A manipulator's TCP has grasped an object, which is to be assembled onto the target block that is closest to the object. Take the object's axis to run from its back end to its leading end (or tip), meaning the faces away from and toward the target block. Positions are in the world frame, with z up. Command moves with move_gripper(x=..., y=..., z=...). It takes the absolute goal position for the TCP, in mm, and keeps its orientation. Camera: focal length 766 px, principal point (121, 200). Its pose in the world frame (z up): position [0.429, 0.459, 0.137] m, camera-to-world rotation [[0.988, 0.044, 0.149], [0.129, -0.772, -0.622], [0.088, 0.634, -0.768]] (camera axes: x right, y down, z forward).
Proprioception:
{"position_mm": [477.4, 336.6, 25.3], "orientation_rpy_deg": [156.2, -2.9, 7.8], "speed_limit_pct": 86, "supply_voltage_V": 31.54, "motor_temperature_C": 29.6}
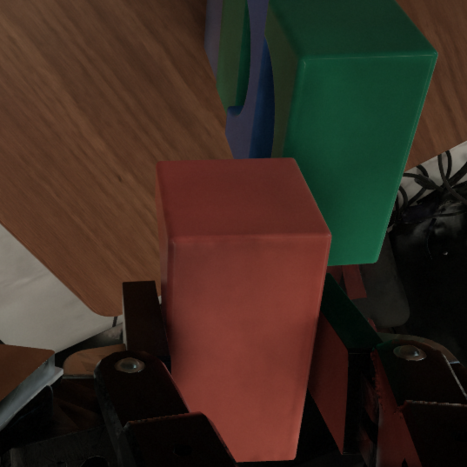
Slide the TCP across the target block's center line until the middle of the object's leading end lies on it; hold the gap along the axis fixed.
move_gripper(x=503.5, y=359.9, z=25.3)

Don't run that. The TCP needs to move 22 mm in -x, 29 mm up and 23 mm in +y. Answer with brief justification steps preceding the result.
Now at [477.4, 336.6, 25.3]
Move by [-22.0, 23.0, 29.0]
x: 477.4 - 22.0 = 455.4
y: 336.6 + 23.0 = 359.6
z: 25.3 + 29.0 = 54.3
=> move_gripper(x=455.4, y=359.6, z=54.3)
